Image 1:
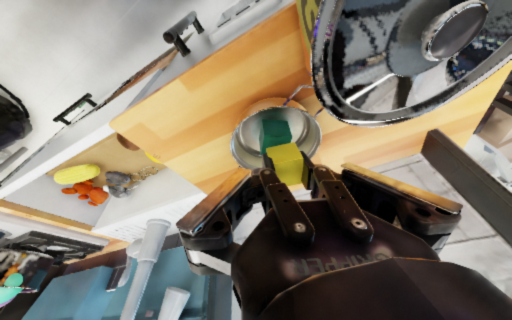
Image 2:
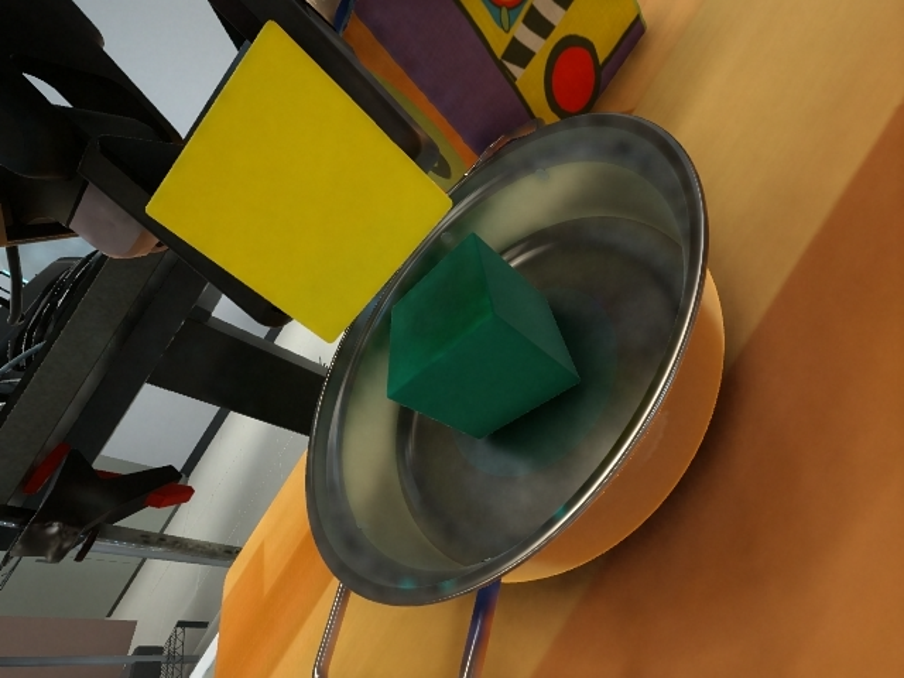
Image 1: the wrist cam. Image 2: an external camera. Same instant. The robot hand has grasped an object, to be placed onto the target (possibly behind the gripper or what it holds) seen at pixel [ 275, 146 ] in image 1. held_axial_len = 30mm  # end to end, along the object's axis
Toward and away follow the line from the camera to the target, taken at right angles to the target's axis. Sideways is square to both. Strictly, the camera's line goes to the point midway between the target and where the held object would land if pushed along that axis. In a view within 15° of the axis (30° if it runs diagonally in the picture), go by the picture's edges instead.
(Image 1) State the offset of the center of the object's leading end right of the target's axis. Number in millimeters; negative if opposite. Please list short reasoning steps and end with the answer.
Leading end at [281, 156], target at [275, 146]
Gap along the axis ≈ 13.6 mm
Pushed straight on, it lands at [279, 147]
Its miss has a component of 3.8 px right
Scale that way ≈ 0.93 px/mm
Offset = 3.8 / 0.93 = 4.1 mm
Final answer: 4.1
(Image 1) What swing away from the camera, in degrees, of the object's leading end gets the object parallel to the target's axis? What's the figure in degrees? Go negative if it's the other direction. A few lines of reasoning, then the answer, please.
Leading end at [281, 156]
20 mm back along its center line: [286, 168]
If it were straight, that would be at [285, 171]
The difference has a component of 2.9 px towards the camera
At about 0.64 px/mm, that's 2.9 / 0.64 = 4.5 mm
Its rear end leans asin(4.5 / 20) = 13° that way, so its leading end points away from the camera
Final answer: -13
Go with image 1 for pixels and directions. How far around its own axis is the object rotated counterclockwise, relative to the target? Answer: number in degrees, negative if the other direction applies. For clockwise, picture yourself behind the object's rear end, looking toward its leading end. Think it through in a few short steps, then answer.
Across its leading end, its midline runs from [268, 159] to [295, 153]
Matched to the target, that would run from [268, 156] to [295, 157]
So it's rolled about 17° counterclockwise
Final answer: 17
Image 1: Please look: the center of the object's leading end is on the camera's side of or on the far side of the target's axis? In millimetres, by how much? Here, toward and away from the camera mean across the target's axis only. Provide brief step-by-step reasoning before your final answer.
Image 1: leading end at [281, 156], target at [275, 146]
Image 2: leading end at [392, 262], target at [430, 310]
Let g be the gap along the axis, d the offset away from image 1's camera, and s the offset to the right in image 1
s ≈ 4.1 mm
In image 1 it looks 11.2 mm out along the axis: 0.7 g + 0.72 d - 0.01 s = 11.2
In image 2 it looks 10.7 mm out along the axis: 0.9 g - 0.44 d - 0.08 s = 10.7
Solving: g = 13.5 mm, d = 2.5 mm
Final answer: 2.5 mm to the far side
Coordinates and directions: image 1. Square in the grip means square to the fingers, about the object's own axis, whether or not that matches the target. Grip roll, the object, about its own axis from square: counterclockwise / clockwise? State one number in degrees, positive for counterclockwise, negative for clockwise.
10
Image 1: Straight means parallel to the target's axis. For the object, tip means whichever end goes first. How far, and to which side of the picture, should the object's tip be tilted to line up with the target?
4° to the right
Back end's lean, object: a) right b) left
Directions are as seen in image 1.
a
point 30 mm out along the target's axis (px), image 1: [280, 168]
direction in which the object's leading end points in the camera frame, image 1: [-0.07, -0.56, 0.83]
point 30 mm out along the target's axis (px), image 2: [299, 222]
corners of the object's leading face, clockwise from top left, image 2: [438, 200], [455, 203], [330, 347], [354, 298]
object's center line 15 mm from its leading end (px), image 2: [325, 203]
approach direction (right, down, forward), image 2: [0.71, 0.46, 0.53]
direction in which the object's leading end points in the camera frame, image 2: [0.72, 0.60, 0.34]
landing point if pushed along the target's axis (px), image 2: [445, 299]
